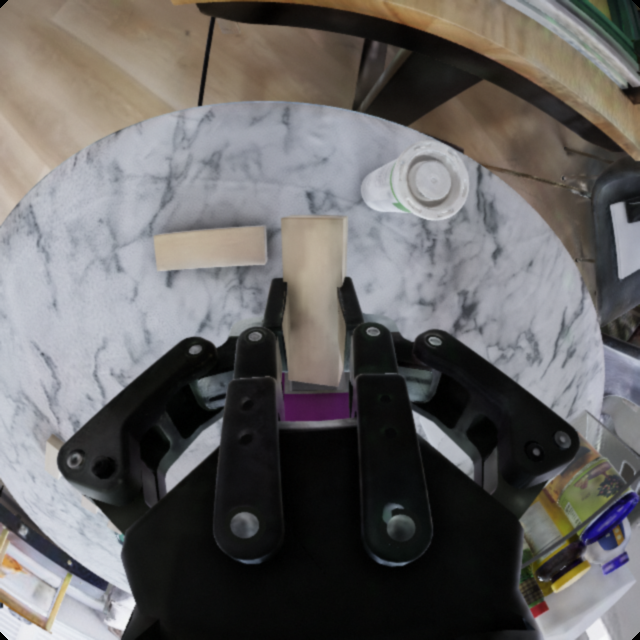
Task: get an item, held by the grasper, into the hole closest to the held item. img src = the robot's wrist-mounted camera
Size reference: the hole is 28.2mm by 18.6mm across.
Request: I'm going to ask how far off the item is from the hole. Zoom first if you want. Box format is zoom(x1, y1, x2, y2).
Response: zoom(150, 170, 460, 480)
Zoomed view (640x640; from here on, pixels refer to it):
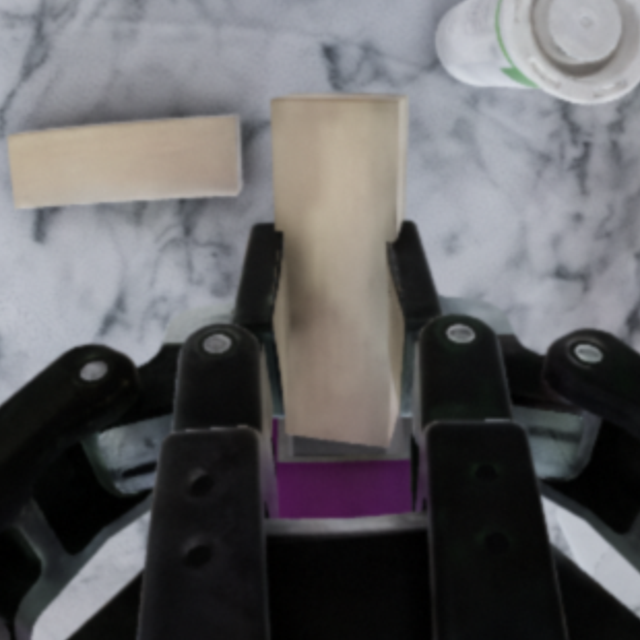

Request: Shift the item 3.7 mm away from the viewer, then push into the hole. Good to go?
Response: No. Swing the item's back end 3° to the right and 26° toward the viewer, pivoting on its leading end. Turn it 16° anticlockwise, as seen from its back end. Then make that move, and slide it straight in.

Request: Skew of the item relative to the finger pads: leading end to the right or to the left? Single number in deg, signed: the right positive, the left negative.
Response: -1

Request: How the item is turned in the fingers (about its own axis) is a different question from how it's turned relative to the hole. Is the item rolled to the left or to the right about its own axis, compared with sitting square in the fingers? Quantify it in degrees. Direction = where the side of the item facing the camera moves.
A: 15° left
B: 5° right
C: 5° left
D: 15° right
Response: A

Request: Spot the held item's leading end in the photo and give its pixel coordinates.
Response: [343, 424]

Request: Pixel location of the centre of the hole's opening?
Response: [345, 421]

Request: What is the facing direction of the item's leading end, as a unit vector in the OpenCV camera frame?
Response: [0.00, 0.91, 0.41]

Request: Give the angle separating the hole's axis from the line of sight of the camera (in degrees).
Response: 30°

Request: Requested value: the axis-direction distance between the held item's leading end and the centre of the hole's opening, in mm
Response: 5.2 mm

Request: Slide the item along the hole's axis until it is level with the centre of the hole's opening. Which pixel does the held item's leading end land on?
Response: [342, 434]

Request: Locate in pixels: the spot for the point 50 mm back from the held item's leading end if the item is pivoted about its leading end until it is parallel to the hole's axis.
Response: [352, 281]

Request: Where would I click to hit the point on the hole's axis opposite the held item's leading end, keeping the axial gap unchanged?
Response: [346, 410]
